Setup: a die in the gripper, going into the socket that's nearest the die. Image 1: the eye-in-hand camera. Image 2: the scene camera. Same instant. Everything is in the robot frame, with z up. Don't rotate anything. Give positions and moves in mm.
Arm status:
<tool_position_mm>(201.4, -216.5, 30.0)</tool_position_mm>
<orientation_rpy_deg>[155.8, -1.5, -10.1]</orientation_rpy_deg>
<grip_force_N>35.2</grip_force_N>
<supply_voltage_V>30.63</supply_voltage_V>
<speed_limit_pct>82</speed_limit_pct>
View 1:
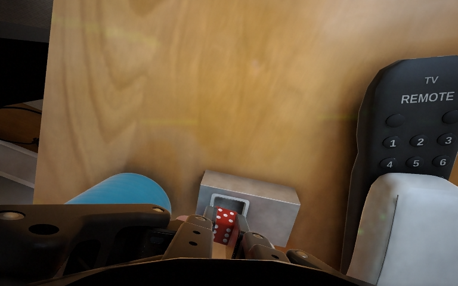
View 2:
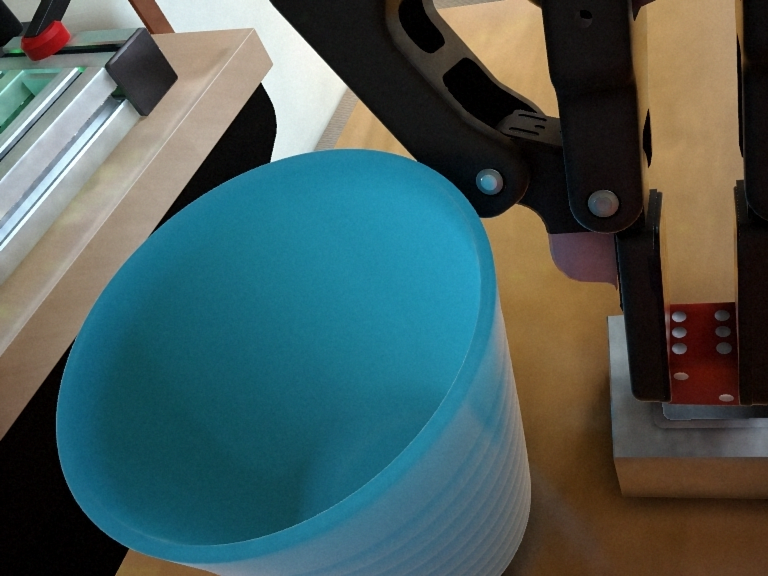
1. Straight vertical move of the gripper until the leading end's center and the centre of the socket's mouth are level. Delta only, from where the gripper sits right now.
(0.0, 0.0, -3.5)
